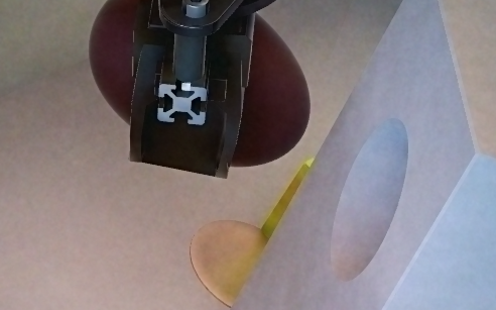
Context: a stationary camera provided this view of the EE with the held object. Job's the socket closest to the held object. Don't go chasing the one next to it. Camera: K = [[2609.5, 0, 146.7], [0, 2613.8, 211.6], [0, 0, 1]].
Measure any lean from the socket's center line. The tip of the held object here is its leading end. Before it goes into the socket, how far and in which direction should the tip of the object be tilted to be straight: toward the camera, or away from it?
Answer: 10° toward the camera
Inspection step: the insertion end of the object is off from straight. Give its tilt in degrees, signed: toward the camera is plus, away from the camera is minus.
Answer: -10°
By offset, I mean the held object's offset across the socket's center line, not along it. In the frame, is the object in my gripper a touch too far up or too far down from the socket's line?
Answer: up
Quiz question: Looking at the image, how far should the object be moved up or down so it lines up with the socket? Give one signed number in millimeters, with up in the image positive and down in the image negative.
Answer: -9 mm
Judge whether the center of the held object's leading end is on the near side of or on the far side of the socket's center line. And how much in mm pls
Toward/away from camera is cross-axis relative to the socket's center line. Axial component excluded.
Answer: 27 mm to the far side
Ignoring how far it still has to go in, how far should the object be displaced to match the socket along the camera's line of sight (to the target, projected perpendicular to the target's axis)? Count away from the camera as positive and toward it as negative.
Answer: -27 mm
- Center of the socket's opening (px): (368, 199)
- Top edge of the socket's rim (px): (396, 118)
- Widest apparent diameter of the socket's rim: 172 px
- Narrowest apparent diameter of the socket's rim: 57 px
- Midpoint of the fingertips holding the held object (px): (193, 104)
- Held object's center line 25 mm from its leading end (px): (216, 84)
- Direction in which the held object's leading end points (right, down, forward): [0.78, 0.46, 0.41]
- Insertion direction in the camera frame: [0.92, 0.30, 0.26]
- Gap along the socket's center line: 13 mm
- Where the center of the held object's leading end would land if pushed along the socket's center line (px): (346, 151)
